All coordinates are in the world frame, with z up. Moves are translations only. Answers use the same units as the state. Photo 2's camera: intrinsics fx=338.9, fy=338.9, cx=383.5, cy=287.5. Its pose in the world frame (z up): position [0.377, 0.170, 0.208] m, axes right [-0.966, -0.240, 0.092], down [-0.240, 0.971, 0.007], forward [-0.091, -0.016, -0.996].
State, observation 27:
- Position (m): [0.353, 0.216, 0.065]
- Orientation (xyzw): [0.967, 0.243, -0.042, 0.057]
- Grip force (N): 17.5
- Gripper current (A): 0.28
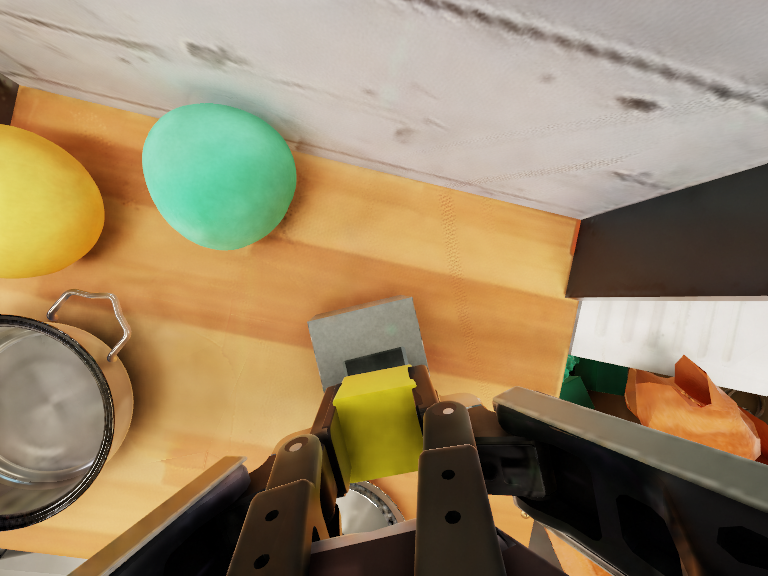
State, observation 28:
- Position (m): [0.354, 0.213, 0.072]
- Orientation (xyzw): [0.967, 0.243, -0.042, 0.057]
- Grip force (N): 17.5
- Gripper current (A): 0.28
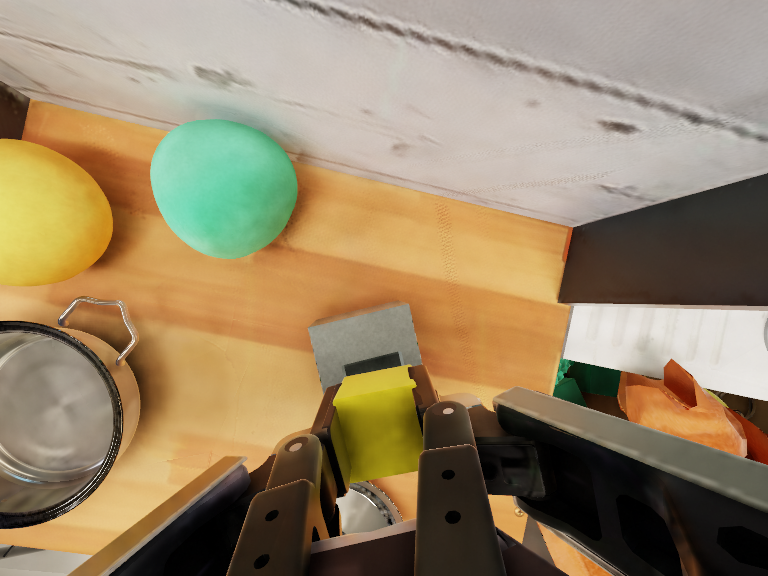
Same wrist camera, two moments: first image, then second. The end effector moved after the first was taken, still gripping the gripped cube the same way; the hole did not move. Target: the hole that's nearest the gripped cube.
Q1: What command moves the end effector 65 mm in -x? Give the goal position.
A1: [0.289, 0.213, 0.072]
